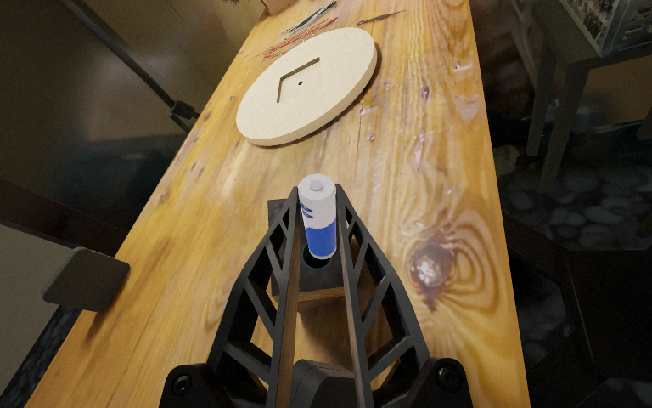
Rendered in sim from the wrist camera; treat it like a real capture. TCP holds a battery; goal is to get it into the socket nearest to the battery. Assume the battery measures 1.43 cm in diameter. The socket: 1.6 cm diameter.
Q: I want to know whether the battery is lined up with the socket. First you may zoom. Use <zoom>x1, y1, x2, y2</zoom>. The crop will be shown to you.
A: <zoom>270, 170, 390, 290</zoom>
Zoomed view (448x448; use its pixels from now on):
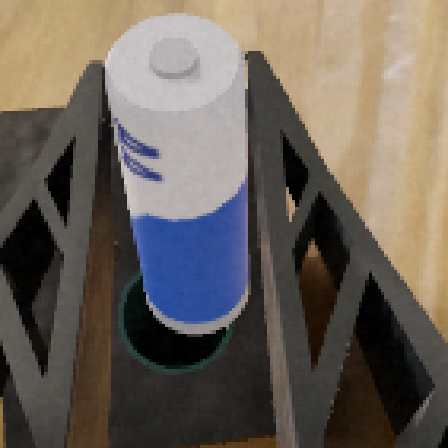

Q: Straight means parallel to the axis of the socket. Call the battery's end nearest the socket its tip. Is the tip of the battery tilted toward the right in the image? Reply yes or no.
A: yes

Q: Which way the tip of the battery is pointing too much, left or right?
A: It points too much to the right.

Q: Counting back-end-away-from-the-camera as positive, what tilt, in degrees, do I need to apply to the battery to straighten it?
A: -9 degrees
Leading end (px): (197, 290)
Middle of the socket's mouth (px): (176, 315)
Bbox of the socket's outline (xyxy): [123, 264, 228, 367]
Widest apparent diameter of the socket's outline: 106 px
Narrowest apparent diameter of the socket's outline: 103 px
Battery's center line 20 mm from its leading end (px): (189, 214)
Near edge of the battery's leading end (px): (191, 337)
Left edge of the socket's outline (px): (123, 309)
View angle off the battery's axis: 28°
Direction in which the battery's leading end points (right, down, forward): [0.04, 0.60, 0.80]
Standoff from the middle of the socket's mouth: 12 mm
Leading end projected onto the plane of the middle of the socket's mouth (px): (194, 315)
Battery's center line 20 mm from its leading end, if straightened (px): (204, 239)
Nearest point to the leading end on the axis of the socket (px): (178, 289)
